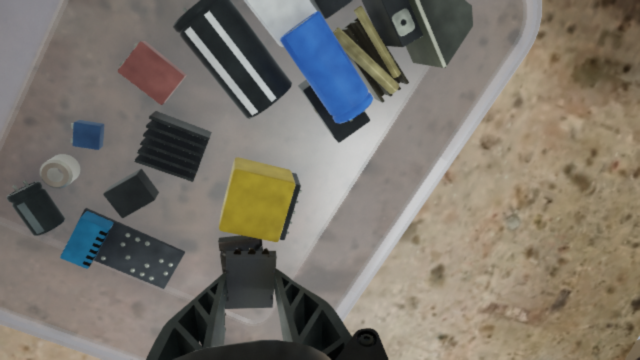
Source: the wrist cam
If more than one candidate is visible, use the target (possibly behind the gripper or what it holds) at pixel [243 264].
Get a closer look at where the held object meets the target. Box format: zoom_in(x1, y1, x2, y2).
zoom_in(200, 190, 340, 330)
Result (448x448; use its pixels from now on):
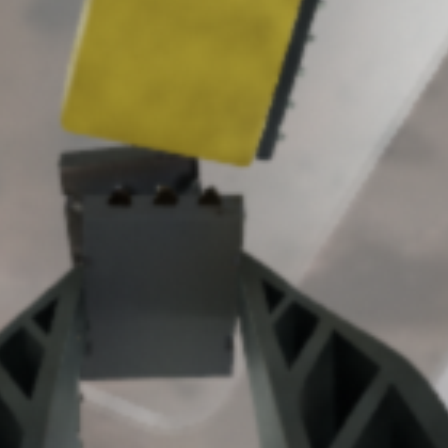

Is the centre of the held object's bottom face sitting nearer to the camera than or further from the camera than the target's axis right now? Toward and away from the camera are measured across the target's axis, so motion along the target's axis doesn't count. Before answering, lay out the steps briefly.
Leading end at (160, 276), target at (137, 238)
Gap along the axis ≈ 22.6 mm
Pushed straight on, it lands at (159, 195)
Its miss has a component of 43.0 px nearer to the camera
Scale that way ≈ 6.21 px/mm
Offset = 43.0 / 6.21 = 6.9 mm
So: nearer

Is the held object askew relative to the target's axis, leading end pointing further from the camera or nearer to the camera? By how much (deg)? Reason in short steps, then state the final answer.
If it were straight, the held object would be seen about 30° from end-on
It's seen about 38° from end-on
Its tail end leans 38 - 30 = 8° further from the camera, so its leading end points nearer to the camera
So: nearer, 8 degrees

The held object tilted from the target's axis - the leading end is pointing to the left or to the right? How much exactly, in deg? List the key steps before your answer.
Leading end at (160, 276)
10 mm back along its center line: (161, 327)
If it were straight, that would be at (160, 319)
The difference has a component of 1.3 px to the right
At about 8.31 px/mm, that's 1.3 / 8.31 = 0.2 mm
Its tail end leans asin(0.2 / 10) = 1° that way, so its leading end points to the left
So: left, 1 degree

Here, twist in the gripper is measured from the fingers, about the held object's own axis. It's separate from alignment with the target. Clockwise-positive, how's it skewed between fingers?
+6°

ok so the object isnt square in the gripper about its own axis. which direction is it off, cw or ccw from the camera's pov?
cw

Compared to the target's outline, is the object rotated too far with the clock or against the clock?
with

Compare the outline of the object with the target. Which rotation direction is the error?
Clockwise

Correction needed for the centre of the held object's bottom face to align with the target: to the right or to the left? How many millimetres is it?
left, 3.0 mm

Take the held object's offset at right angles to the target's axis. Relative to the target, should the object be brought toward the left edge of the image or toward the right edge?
It should be brought toward the left edge.
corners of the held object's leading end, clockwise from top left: (84, 194), (242, 193), (230, 352), (80, 356)
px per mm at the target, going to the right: 7.0
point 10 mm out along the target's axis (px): (137, 274)
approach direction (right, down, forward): [-0.16, -0.31, 0.94]
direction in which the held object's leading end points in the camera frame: [-0.16, -0.43, 0.89]
